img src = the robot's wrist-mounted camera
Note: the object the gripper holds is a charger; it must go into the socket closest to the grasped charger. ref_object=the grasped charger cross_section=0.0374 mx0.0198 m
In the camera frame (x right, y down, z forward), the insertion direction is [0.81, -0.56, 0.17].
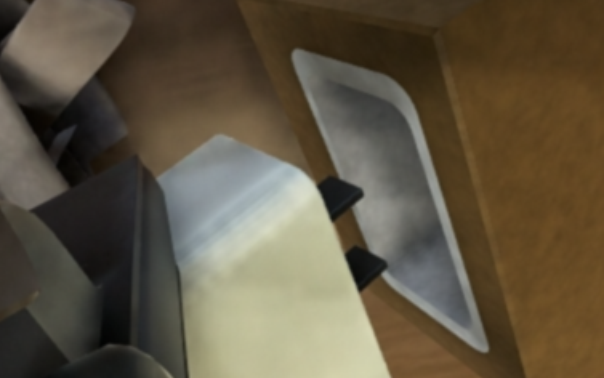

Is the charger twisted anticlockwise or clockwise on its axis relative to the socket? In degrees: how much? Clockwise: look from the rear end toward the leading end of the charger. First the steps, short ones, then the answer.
Across its leading end, its midline runs from [345, 180] to [373, 258]
Matched to the socket, that would run from [344, 179] to [374, 259]
So it's rolled about 2° clockwise
Answer: clockwise, 2°
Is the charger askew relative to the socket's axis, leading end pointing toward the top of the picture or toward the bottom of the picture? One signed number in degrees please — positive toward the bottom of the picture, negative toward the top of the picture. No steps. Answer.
-4
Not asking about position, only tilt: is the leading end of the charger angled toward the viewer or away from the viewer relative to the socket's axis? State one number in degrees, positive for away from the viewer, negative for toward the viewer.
6
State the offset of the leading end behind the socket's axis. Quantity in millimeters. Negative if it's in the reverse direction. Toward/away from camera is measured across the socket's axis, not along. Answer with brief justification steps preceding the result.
Leading end at [360, 221], socket at [390, 205]
Gap along the axis ≈ 5.5 mm
Pushed straight in, it lands at [392, 197]
Its miss has a component of 6.4 px toward the viewer
Scale that way ≈ 2.82 px/mm
Offset = 6.4 / 2.82 = 2.3 mm
Answer: -2.3
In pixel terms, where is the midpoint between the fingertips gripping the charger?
[155, 339]
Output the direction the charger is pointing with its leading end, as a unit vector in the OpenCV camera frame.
[0.76, -0.58, 0.28]
